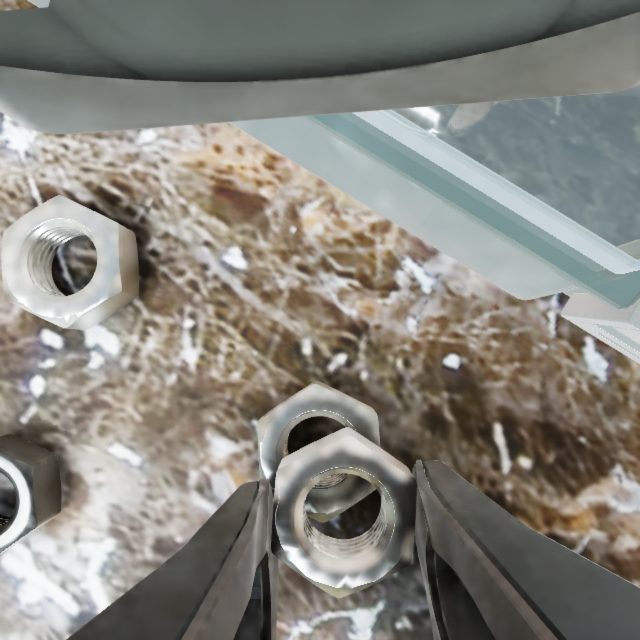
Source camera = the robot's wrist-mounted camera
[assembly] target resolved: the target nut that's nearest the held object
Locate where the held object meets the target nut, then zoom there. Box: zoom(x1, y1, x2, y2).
zoom(170, 250, 510, 590)
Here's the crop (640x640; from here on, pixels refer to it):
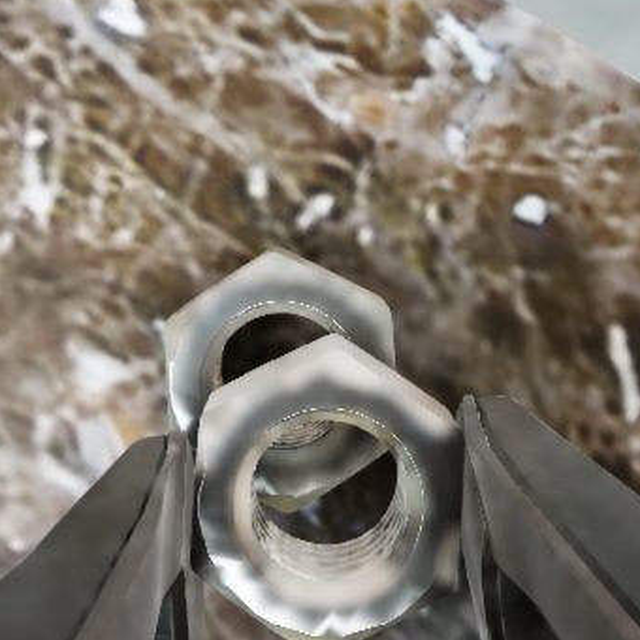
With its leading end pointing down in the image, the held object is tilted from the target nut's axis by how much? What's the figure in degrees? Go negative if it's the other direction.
0
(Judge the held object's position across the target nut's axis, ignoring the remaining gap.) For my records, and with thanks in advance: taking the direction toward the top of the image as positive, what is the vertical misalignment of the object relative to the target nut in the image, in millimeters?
-7.7 mm
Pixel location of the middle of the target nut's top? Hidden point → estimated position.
(280, 383)
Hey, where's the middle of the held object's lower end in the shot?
(324, 468)
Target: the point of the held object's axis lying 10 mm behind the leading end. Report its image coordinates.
(327, 497)
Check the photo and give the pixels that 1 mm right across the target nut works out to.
9.7
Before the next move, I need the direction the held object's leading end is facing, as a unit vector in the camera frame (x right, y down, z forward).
[0.02, 0.04, 1.00]
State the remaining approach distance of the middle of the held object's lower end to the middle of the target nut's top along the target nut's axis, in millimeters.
Hard to tell from nearly end-on: roughly 0 to 11 mm. A side view would settle it.
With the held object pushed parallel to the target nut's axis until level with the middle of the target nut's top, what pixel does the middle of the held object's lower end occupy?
(324, 459)
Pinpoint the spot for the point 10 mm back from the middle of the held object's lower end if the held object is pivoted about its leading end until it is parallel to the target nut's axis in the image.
(326, 497)
